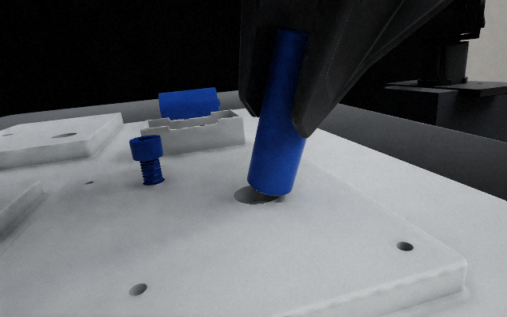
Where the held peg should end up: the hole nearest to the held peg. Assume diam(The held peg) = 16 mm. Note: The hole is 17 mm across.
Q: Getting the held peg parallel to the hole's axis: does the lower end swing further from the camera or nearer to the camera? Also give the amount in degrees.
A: Nearer, 10 deg
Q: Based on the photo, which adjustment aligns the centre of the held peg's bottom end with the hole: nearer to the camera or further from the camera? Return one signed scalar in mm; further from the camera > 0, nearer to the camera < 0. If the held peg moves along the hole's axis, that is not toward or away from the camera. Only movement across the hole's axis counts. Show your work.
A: Lower end at (269, 183), hole at (257, 193)
Gap along the axis ≈ 4.5 mm
Pushed straight in, it lands at (270, 195)
Its miss has a component of 3.3 px nearer to the camera
Scale that way ≈ 1.16 px/mm
Offset = 3.3 / 1.16 = 2.8 mm
=> 2.8
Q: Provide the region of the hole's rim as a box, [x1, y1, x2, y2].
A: [234, 183, 281, 203]
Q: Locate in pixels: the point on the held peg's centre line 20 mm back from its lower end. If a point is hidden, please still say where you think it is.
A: (282, 130)
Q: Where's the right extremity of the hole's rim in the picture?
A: (281, 190)
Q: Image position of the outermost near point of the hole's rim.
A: (258, 203)
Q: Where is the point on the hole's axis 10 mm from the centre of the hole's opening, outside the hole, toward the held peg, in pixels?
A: (255, 166)
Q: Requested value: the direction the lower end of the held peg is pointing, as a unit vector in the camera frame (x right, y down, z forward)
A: [-0.18, 0.88, 0.44]
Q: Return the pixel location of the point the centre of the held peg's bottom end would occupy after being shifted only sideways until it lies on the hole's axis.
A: (256, 181)
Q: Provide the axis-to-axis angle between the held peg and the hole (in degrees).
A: 18 deg
